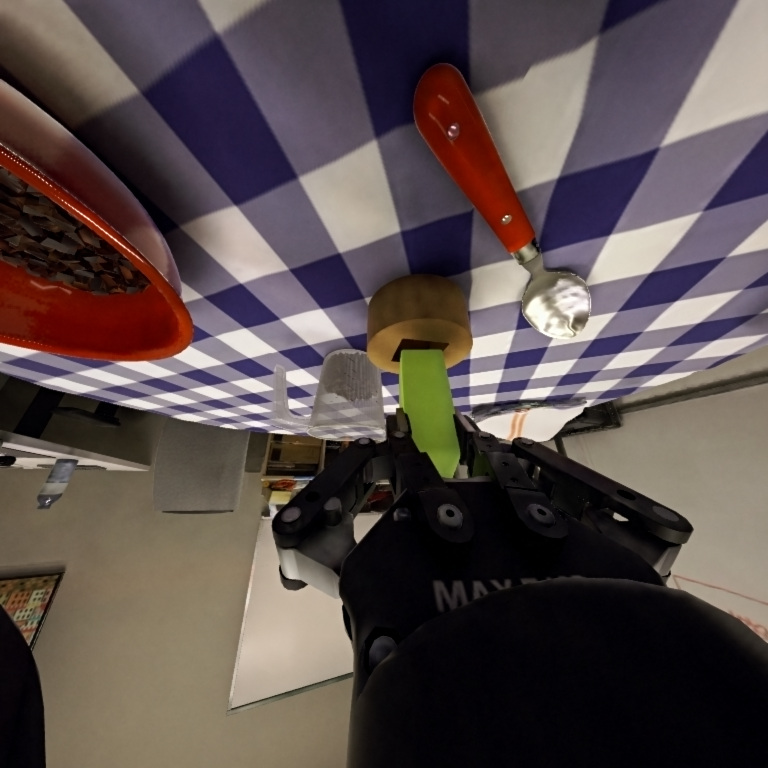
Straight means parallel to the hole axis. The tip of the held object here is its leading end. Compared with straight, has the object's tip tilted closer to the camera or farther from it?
Farther from the camera.

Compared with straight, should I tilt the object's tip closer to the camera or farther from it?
Closer to the camera.

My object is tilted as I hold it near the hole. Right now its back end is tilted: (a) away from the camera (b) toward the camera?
b

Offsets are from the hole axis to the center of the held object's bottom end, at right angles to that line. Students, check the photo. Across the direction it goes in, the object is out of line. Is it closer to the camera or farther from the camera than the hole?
Farther

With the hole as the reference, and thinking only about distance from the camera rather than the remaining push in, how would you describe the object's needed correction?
Closer to the camera

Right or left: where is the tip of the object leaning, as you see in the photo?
left

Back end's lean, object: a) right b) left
a

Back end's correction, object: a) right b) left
b

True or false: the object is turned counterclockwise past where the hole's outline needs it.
True

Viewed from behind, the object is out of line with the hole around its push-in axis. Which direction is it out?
Counterclockwise

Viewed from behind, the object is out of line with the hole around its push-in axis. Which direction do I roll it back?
Clockwise
